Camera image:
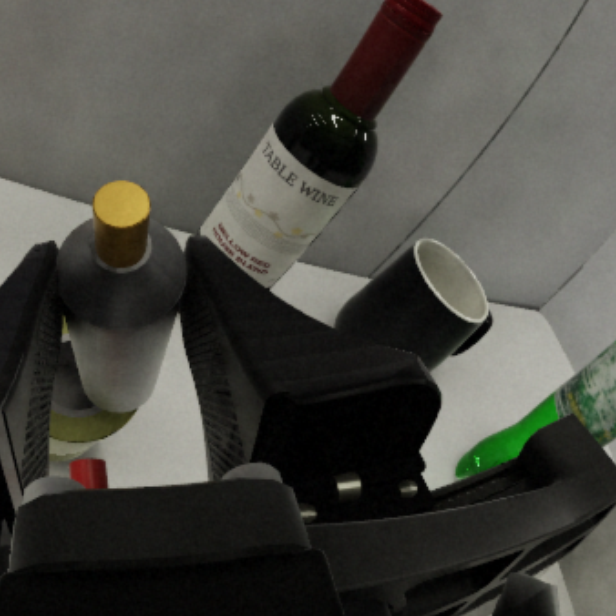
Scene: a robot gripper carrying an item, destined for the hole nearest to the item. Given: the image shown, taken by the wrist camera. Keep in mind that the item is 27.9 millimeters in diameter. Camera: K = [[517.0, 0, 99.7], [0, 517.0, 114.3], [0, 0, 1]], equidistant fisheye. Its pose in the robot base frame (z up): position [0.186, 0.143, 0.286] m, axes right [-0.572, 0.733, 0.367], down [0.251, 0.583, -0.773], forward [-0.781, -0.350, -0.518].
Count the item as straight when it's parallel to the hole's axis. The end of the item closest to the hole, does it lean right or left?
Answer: It leans right.
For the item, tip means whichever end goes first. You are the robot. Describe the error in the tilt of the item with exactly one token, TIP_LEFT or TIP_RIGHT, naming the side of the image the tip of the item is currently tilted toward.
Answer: TIP_RIGHT
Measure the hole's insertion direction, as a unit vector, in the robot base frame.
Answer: [-0.29, 0.00, -0.96]
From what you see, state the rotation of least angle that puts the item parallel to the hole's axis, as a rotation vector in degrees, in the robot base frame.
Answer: [-9, -8, 3]
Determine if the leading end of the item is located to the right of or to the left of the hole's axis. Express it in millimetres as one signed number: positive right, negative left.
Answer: +15.4
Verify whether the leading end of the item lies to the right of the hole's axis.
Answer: Yes
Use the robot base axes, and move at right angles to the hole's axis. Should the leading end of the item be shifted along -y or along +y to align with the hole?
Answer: -y
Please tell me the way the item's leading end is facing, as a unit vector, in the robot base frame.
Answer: [-0.42, 0.16, -0.89]
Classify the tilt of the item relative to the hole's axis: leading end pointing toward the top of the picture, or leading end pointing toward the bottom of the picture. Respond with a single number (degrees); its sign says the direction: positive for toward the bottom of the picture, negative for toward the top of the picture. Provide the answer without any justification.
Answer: 0
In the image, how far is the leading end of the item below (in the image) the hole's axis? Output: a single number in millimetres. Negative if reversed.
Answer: +2.1
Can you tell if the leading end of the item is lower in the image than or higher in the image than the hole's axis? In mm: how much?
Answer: Lower, 2.1 mm
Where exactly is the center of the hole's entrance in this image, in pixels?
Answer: [76, 374]
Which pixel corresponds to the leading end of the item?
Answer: [119, 378]
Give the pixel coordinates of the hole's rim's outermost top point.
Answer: [77, 340]
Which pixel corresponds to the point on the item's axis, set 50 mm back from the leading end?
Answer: [119, 339]
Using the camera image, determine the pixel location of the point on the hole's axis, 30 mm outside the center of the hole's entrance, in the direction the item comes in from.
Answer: [89, 354]
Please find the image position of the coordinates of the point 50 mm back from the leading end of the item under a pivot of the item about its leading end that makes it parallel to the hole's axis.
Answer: [155, 340]
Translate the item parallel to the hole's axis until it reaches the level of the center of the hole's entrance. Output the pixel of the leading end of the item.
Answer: [116, 381]
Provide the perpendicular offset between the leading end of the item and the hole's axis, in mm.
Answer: 15.6 mm
